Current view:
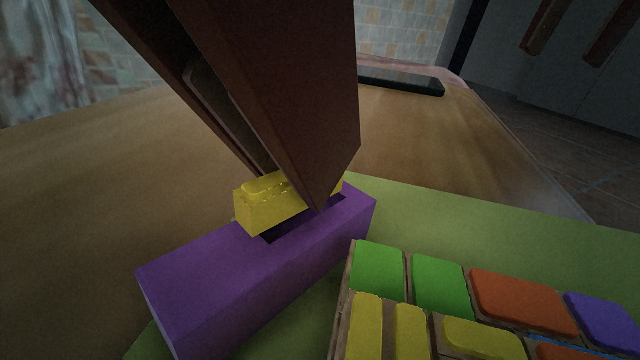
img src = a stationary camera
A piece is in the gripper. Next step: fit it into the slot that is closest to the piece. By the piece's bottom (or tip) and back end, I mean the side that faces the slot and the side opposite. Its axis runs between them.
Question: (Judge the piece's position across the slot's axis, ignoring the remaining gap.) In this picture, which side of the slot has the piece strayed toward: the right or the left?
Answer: It has strayed toward the left.
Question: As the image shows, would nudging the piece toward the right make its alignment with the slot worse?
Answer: No
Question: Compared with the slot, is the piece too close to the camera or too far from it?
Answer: Too close
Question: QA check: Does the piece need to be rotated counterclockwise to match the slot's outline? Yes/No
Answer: Yes
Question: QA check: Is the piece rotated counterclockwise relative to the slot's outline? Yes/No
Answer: No
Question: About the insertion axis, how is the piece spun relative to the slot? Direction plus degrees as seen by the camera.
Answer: CW 3°
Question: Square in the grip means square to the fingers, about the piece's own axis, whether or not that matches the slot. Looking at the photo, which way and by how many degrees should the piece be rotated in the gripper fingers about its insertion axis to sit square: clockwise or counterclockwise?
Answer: counterclockwise, 13°
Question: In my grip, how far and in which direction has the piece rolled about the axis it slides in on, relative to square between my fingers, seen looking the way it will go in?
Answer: 13° clockwise
